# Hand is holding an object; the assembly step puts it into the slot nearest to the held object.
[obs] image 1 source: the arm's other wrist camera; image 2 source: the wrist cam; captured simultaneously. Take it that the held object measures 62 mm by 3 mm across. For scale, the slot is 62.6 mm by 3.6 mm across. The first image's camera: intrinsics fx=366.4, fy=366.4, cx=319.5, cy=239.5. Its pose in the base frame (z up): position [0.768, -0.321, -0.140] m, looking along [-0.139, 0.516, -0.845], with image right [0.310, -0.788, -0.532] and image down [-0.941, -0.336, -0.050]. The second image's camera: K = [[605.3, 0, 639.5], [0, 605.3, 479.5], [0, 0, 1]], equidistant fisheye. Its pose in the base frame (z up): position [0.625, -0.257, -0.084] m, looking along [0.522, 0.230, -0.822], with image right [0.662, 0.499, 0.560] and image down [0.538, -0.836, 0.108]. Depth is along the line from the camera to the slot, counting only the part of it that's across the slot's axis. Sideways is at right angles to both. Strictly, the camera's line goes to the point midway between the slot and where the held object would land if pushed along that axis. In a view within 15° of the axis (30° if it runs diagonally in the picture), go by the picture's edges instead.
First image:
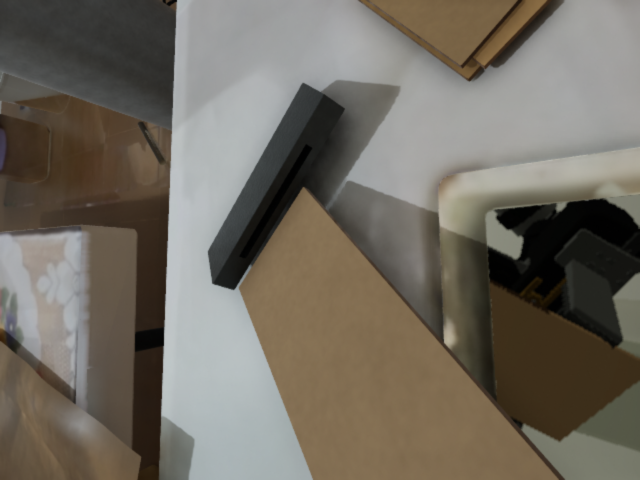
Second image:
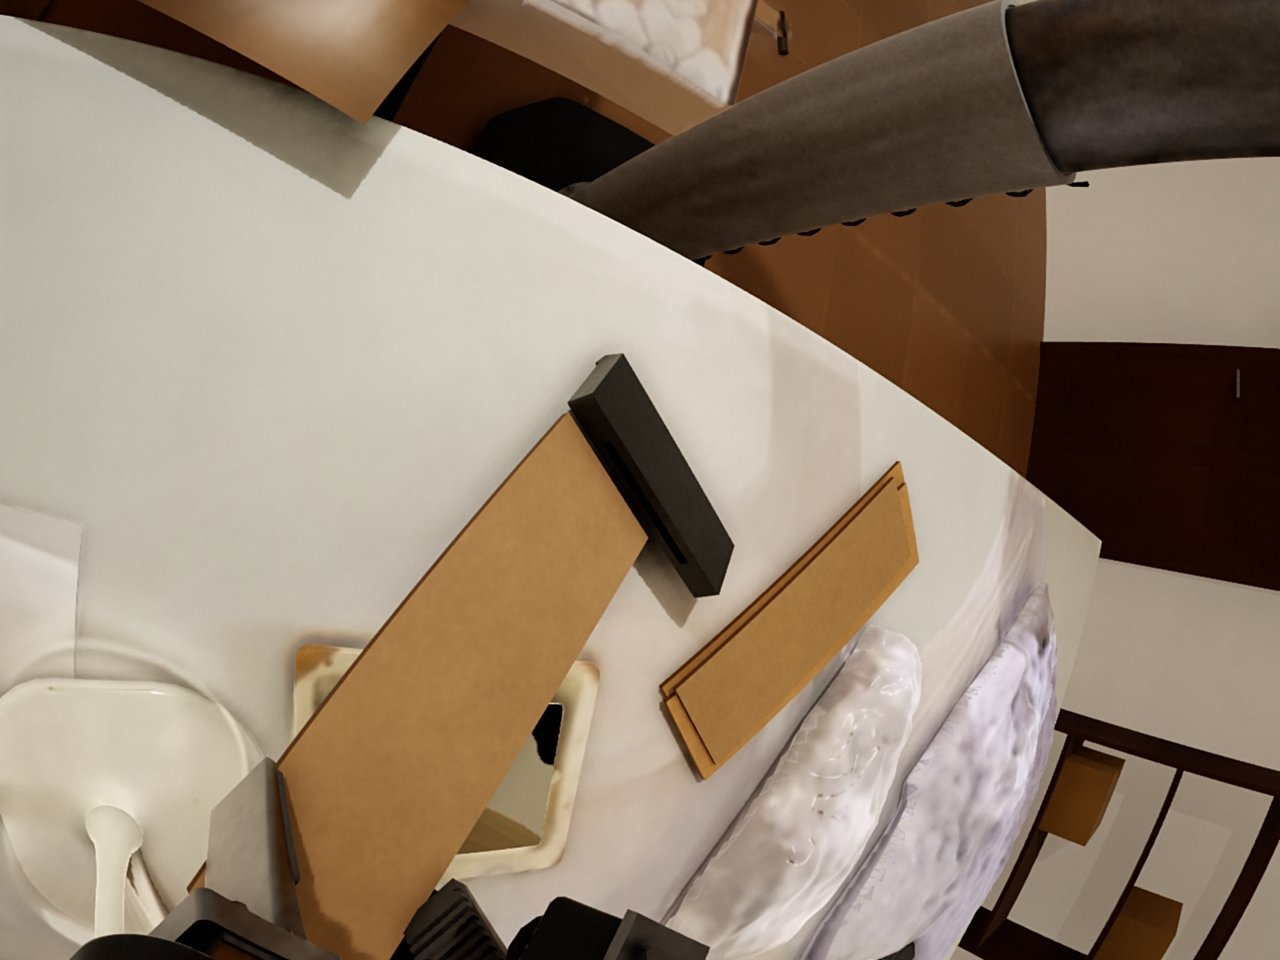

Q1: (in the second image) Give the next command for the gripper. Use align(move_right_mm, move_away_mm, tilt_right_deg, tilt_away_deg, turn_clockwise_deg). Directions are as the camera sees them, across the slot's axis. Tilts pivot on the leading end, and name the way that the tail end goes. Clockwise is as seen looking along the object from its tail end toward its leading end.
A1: align(18.4, 3.7, 4, -5, -1)
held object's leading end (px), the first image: [271, 240]
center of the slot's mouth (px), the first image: [274, 204]
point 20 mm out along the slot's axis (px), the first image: [284, 225]
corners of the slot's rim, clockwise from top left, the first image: [306, 144], [312, 147], [245, 258], [238, 256]
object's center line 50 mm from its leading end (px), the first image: [312, 310]
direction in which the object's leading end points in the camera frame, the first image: [-0.41, -0.54, 0.74]
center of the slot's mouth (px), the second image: [647, 506]
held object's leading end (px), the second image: [607, 478]
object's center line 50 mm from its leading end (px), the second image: [539, 574]
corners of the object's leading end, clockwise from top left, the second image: [563, 413], [568, 412], [648, 537], [642, 538]
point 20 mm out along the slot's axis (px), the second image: [630, 542]
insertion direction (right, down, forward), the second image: [0.32, -0.61, 0.72]
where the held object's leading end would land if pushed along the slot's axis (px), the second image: [608, 477]
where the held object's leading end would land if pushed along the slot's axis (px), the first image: [271, 239]
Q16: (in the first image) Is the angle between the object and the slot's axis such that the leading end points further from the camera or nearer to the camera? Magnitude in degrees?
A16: nearer, 5°
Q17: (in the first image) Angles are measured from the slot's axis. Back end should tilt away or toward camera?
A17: toward
